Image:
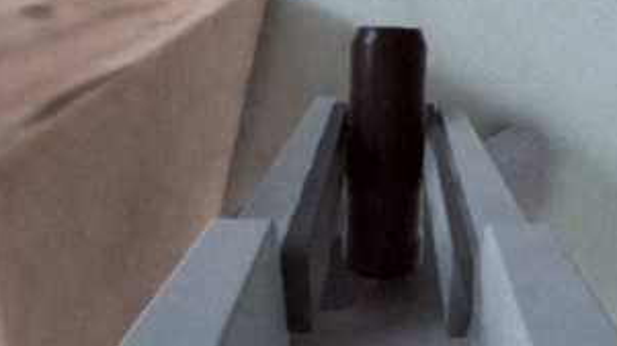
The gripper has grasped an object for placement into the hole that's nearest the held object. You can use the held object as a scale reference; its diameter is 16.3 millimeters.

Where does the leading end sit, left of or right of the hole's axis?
right
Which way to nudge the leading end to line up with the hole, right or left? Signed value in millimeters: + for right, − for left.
-10.2
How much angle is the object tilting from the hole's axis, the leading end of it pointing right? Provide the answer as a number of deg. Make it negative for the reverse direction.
-2
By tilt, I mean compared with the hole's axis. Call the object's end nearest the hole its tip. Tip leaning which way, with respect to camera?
Toward the camera.
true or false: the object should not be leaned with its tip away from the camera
false
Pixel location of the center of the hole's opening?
(334, 269)
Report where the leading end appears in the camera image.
(382, 255)
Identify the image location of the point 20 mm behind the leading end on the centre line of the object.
(385, 163)
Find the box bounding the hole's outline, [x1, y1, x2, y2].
[285, 236, 381, 311]
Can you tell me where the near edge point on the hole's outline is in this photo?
(332, 311)
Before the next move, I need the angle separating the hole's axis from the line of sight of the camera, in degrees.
44
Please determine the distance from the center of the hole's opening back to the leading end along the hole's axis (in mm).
3.9
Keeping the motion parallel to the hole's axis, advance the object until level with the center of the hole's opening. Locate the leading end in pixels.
(382, 269)
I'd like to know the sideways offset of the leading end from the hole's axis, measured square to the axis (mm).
10.2
